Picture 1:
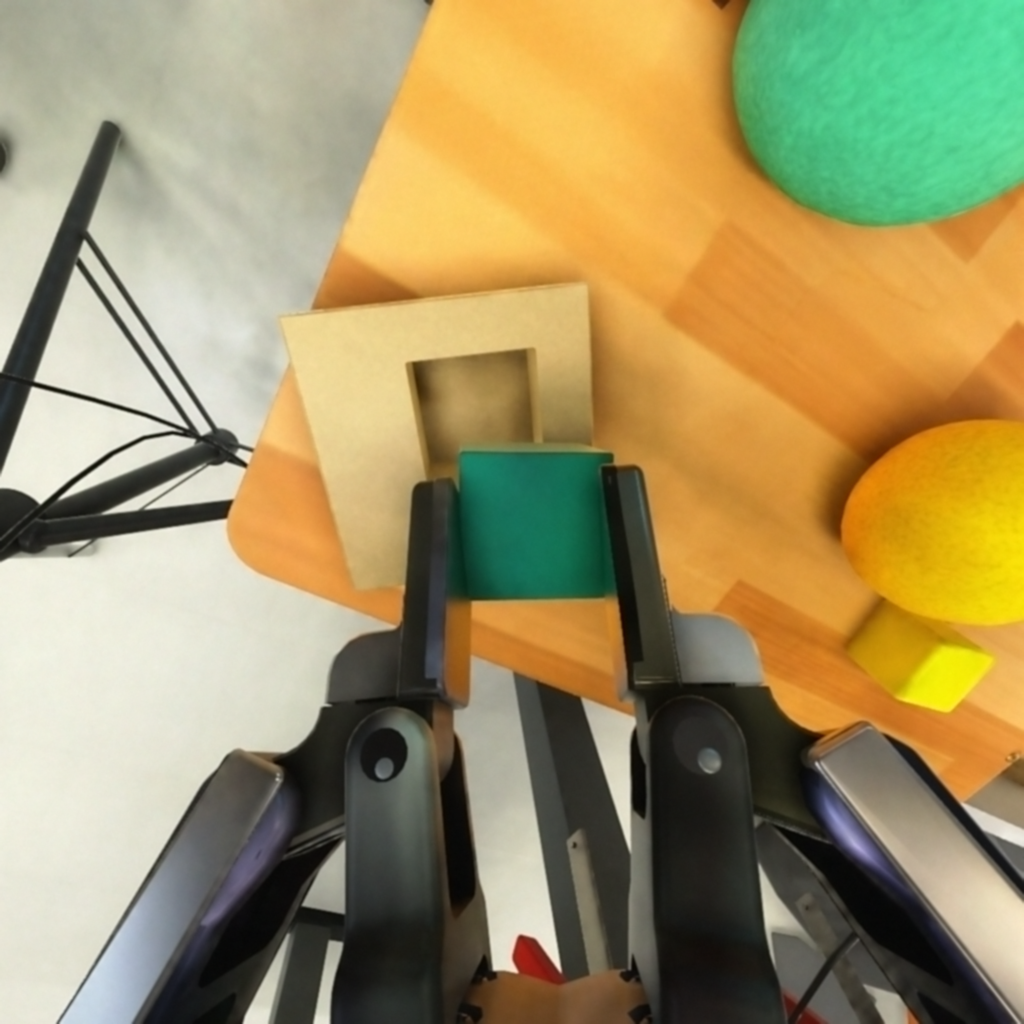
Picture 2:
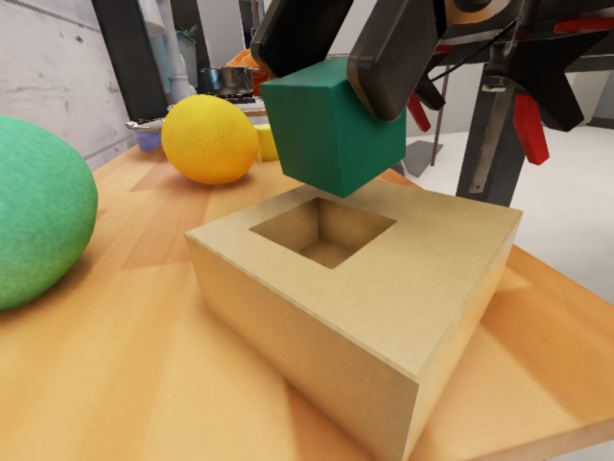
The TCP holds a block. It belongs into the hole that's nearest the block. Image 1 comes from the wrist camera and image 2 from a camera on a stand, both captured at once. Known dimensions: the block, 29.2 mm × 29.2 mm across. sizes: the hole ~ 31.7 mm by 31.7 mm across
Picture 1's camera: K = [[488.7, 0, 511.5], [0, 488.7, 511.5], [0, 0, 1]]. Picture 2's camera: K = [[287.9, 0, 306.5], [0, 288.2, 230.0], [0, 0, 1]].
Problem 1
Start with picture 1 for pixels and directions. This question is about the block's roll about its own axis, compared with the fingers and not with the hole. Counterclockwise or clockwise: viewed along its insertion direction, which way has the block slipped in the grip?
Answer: It has slipped clockwise in the grip.
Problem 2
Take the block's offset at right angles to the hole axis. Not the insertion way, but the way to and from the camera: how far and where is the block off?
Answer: 19.8 mm too far from the camera
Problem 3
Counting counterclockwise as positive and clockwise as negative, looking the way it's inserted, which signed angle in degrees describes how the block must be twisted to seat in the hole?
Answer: 7.8°
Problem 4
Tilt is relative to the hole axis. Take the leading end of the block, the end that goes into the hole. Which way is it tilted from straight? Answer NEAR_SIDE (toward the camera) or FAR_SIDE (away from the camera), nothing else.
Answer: FAR_SIDE
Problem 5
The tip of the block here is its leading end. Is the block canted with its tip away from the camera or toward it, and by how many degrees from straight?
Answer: Tip away from the camera, 12.5°
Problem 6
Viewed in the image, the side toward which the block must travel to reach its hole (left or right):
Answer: Left
